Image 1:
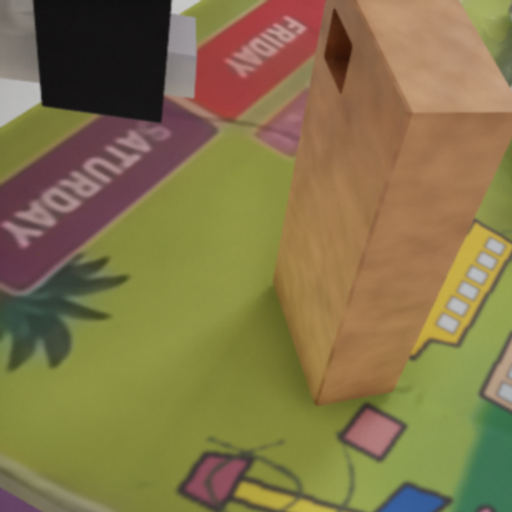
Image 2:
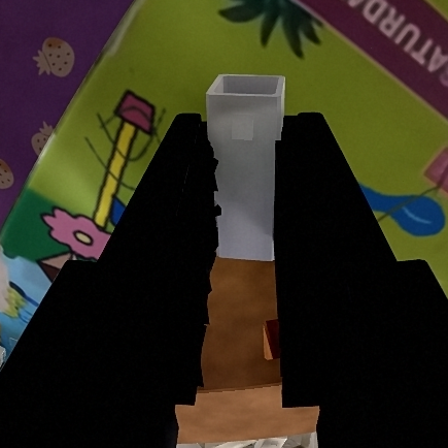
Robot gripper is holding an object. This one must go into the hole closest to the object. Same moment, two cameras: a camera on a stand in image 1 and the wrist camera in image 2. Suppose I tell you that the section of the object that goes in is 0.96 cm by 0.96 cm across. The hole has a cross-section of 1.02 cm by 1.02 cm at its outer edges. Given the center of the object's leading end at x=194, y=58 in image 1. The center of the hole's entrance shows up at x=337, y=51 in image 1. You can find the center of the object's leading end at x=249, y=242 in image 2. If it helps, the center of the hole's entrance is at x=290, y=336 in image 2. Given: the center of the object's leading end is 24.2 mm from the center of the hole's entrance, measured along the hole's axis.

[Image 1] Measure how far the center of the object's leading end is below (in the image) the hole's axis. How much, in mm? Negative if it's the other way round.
1.7
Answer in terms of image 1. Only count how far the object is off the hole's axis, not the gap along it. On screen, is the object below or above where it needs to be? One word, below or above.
below
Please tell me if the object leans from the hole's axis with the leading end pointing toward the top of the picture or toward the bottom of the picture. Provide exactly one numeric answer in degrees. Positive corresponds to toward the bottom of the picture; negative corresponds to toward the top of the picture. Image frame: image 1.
7
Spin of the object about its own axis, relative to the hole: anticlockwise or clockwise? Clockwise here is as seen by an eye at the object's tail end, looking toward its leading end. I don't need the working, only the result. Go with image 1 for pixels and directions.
Clockwise
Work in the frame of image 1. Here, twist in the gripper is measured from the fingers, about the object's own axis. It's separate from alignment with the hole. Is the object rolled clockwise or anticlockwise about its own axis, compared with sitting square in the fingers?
Clockwise
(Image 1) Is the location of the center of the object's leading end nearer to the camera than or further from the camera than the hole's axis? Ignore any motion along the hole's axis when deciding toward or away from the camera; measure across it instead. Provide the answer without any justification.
Nearer
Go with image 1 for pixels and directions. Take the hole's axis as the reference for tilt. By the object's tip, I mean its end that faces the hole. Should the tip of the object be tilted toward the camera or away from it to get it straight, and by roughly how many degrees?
Away from the camera, 8°
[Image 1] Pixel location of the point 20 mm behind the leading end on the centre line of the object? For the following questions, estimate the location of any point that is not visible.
x=46, y=37
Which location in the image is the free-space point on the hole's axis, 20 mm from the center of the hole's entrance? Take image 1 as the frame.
x=217, y=47
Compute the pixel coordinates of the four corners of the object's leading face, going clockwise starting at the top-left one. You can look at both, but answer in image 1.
x=195, y=14, x=196, y=58, x=193, y=100, x=192, y=58
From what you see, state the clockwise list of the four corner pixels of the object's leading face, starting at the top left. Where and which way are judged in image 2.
x=226, y=224, x=279, y=228, x=274, y=261, x=216, y=257
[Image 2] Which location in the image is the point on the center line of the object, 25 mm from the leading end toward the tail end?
x=247, y=91
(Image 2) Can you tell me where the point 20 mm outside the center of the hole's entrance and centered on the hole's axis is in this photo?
x=273, y=257
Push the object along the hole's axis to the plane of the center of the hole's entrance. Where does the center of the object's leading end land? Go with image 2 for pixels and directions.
x=274, y=339
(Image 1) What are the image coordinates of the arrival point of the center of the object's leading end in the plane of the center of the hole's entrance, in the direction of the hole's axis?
x=343, y=62
